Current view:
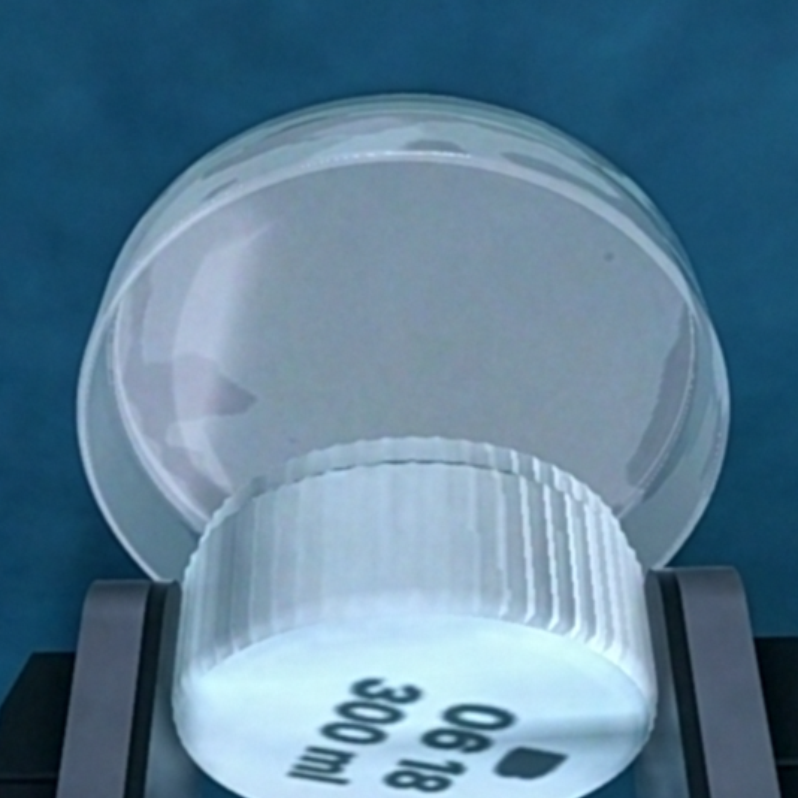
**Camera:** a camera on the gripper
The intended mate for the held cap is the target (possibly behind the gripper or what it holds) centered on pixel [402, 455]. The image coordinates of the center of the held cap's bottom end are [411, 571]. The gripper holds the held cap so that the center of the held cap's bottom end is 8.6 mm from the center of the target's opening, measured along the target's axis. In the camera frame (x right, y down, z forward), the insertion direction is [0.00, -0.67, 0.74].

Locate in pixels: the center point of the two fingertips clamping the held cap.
[414, 673]
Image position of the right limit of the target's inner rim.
[716, 451]
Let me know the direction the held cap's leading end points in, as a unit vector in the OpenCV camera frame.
[0.00, -0.81, 0.58]
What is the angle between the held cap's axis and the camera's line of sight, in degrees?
56°
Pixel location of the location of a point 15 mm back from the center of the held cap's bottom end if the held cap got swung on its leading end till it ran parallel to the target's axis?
[414, 696]
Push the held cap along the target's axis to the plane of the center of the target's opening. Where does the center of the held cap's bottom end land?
[410, 510]
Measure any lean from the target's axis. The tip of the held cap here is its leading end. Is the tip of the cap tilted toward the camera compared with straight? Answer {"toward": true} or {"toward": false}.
{"toward": true}
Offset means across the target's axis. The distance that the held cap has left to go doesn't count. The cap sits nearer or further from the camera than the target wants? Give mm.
Further, 6.7 mm.
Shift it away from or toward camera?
Toward
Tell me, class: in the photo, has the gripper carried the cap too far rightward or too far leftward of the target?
It has carried it too far rightward.
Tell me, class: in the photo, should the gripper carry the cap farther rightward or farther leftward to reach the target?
It should carry it farther leftward.
